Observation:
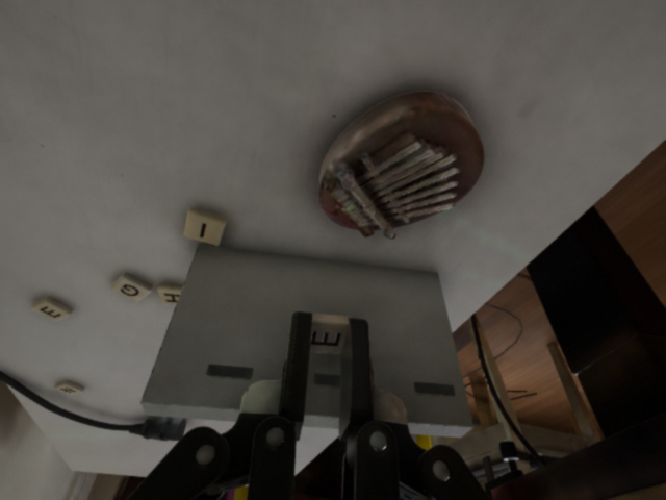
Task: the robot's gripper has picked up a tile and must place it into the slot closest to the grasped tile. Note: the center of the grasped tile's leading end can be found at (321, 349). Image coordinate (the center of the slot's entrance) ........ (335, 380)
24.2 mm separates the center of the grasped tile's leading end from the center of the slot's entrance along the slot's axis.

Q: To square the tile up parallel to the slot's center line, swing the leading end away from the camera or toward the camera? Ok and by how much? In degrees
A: away, 7 deg
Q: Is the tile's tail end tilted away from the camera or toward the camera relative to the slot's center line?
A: away
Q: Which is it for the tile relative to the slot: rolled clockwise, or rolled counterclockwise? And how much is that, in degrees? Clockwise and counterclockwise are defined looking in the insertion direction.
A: counterclockwise, 2 deg
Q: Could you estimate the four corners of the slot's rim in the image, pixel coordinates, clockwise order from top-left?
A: (314, 373), (356, 376), (356, 388), (313, 384)
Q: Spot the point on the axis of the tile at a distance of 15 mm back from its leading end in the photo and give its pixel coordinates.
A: (326, 325)
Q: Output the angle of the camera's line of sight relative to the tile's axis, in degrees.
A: 36 deg
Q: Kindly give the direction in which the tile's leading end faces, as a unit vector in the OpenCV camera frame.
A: [-0.15, 0.77, 0.62]
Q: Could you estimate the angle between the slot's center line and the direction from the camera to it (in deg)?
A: 25 deg
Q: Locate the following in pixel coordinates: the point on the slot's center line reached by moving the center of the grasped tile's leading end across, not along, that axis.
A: (345, 355)
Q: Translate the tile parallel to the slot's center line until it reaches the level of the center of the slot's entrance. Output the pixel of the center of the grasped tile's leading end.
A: (314, 374)
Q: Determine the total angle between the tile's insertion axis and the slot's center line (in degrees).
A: 8 deg
